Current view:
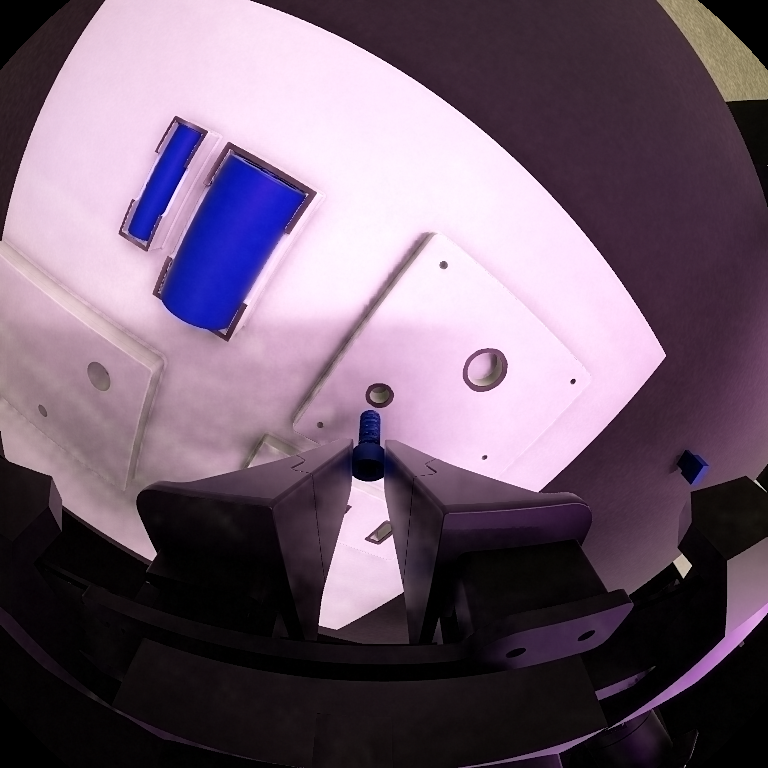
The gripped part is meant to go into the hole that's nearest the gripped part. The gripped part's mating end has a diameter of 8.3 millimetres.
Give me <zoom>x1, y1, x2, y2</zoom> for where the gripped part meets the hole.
<zoom>300, 360, 430, 490</zoom>
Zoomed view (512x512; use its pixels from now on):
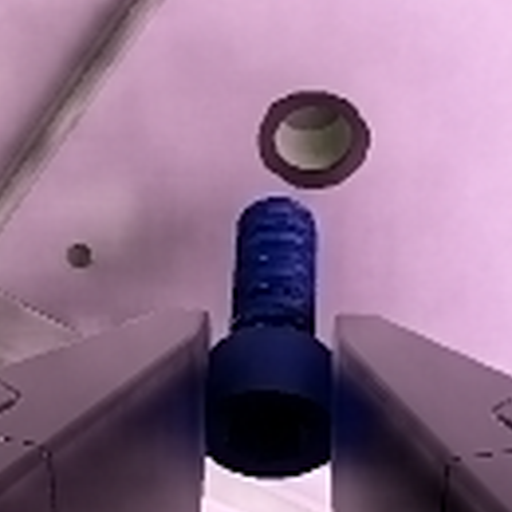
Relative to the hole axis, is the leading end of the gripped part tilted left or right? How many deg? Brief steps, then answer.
Leading end at (277, 226)
20 mm back along its center line: (271, 370)
If it were straight, that would be at (283, 347)
The difference has a component of 14.0 px left
At about 10.86 px/mm, that's 14.0 / 10.86 = 1.3 mm
Its rear end leans asin(1.3 / 20) = 4° that way, so its leading end points right
=> 4 deg right
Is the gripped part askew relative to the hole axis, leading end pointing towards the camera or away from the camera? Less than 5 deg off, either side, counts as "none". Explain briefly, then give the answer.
If it were straight, the gripped part would be seen about 34° from end-on
It's seen about 42° from end-on
Its rear end leans 42 - 34 = 8° away from the camera, so its leading end points towards the camera
=> Towards
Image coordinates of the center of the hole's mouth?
(313, 140)
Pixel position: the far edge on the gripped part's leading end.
(280, 256)
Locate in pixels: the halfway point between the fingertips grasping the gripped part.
(282, 347)
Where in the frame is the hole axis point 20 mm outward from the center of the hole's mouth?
(323, 240)
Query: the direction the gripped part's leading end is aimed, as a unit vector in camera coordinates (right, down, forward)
[0.00, -0.59, 0.81]
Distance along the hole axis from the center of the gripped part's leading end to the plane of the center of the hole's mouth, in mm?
15.3 mm
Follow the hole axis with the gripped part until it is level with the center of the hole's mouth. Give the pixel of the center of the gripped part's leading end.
(274, 151)
